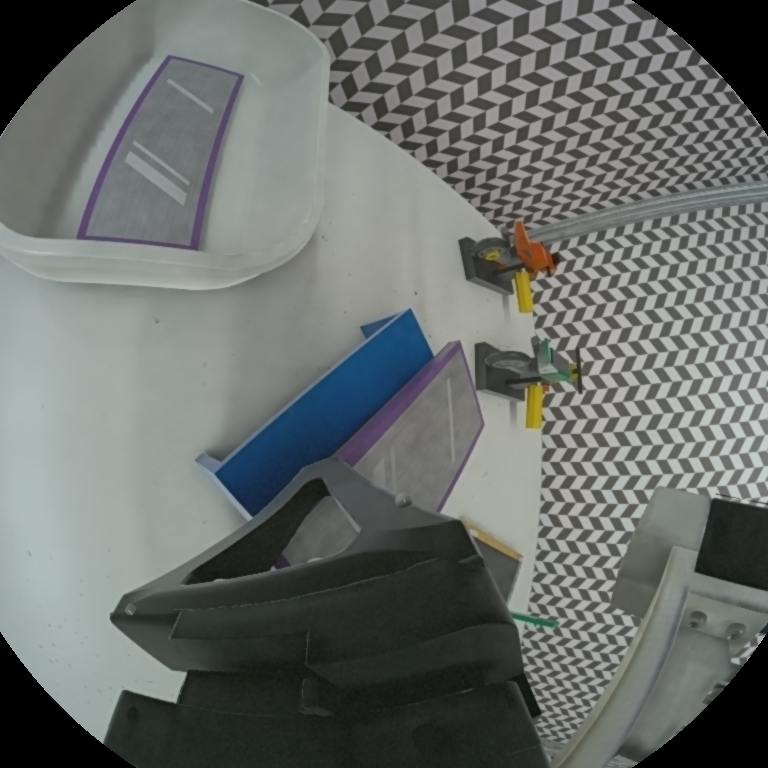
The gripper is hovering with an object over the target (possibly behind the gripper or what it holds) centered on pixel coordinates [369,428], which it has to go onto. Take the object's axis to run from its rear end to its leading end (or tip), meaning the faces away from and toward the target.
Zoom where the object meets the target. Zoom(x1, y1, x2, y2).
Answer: zoom(140, 298, 610, 768)
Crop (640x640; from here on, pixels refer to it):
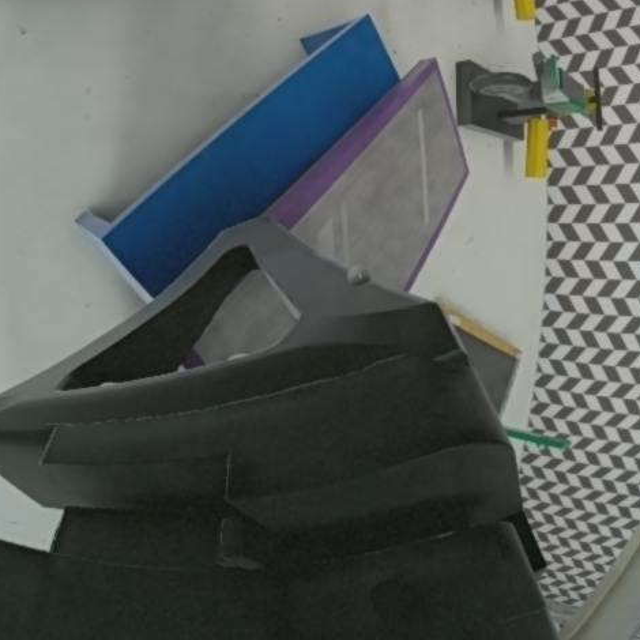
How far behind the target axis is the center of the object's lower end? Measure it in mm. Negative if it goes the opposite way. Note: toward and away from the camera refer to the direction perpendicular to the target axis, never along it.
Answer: +15.4
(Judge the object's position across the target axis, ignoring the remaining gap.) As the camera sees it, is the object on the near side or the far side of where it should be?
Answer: the far side
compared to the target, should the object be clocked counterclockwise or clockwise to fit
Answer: counterclockwise
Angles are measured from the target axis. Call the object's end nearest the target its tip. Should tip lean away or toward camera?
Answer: away
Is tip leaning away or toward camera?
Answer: toward
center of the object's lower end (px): (366, 223)
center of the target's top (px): (313, 177)
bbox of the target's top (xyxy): [99, 12, 428, 384]
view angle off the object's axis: 57°
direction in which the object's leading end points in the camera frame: [-0.79, 0.12, 0.60]
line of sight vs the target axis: 41°
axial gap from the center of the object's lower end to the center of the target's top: 15.4 mm
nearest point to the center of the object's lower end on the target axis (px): (341, 177)
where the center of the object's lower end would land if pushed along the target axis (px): (338, 220)
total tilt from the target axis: 9°
